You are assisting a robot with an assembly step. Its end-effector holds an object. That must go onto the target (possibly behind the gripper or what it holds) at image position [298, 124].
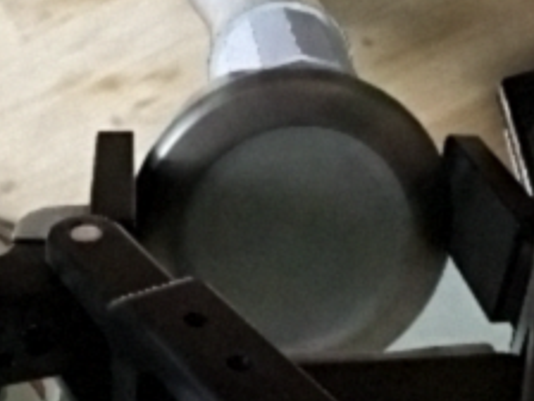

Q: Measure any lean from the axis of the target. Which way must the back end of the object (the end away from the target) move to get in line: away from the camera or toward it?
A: Away from the camera
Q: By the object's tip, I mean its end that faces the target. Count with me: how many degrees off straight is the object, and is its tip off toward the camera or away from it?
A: 14.5 degrees, away from the camera.
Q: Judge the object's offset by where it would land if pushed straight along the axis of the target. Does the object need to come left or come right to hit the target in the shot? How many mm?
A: Right, 14 mm
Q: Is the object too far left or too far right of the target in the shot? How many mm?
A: Left, 14 mm
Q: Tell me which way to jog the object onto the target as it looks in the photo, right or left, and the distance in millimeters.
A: Right, 14 millimeters
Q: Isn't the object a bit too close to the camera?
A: Yes
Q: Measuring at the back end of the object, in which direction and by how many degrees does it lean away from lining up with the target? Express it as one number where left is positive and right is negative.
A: -5.4°
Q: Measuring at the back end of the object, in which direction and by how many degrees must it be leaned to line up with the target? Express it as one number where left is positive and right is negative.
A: +5.4°
